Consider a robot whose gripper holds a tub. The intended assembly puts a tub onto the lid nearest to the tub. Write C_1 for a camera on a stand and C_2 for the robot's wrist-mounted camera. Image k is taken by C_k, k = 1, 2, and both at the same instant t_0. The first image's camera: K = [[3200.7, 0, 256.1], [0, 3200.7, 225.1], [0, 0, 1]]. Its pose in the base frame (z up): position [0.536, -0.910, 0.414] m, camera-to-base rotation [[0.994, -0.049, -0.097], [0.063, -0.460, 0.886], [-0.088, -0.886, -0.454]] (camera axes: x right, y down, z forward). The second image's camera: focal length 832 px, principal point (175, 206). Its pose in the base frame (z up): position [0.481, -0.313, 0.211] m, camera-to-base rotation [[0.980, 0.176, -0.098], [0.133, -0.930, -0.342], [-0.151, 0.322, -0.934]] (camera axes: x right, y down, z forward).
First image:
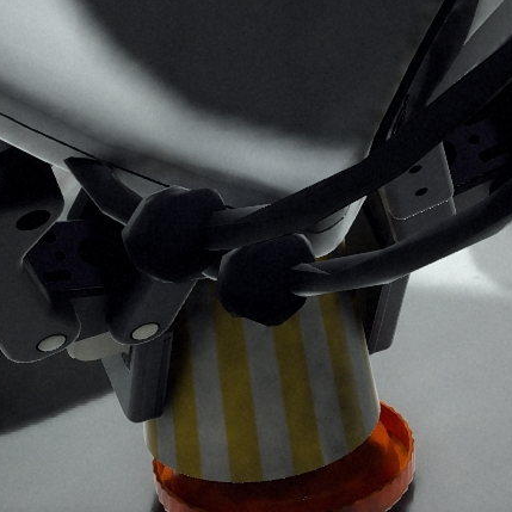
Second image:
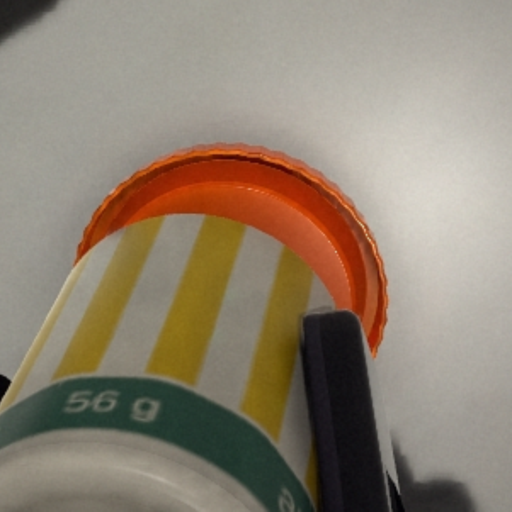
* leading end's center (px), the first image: (261, 420)
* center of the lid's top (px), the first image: (282, 444)
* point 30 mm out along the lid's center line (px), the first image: (269, 311)
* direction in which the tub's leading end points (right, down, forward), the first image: [0.12, 0.89, 0.44]
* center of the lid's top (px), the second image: (224, 305)
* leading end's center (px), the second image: (195, 355)
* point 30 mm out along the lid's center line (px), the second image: (202, 406)
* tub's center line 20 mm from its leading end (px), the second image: (171, 426)
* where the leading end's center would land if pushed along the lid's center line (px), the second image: (202, 329)
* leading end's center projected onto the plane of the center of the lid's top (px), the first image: (265, 458)
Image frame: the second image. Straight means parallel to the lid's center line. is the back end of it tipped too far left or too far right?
left
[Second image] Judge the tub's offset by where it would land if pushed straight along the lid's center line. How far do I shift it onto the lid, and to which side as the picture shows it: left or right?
2.7 mm to the right
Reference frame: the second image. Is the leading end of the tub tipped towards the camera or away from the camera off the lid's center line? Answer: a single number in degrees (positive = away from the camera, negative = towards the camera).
1
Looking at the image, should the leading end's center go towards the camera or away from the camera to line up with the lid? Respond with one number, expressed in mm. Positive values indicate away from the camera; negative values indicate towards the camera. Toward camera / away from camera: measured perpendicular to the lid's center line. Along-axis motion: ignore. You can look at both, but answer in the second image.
-5.2
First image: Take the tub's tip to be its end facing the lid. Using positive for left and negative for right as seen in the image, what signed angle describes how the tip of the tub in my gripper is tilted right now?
-2°
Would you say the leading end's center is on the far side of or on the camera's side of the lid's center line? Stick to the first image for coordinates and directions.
camera's side
